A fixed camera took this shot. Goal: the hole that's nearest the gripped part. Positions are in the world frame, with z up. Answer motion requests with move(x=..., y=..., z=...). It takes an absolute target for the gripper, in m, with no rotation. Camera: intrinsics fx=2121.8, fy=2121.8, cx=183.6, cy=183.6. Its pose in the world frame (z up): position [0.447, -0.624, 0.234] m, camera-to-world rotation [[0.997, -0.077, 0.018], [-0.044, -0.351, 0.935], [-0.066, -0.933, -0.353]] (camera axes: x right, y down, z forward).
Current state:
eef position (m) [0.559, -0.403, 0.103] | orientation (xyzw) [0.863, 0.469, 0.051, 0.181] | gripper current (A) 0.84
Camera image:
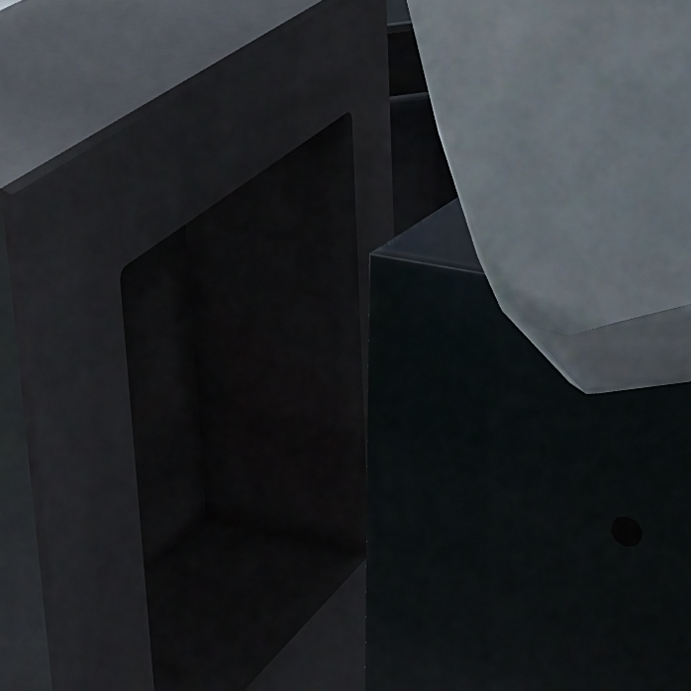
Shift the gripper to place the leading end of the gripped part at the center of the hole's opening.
move(x=0.531, y=-0.393, z=0.101)
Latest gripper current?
0.84 A
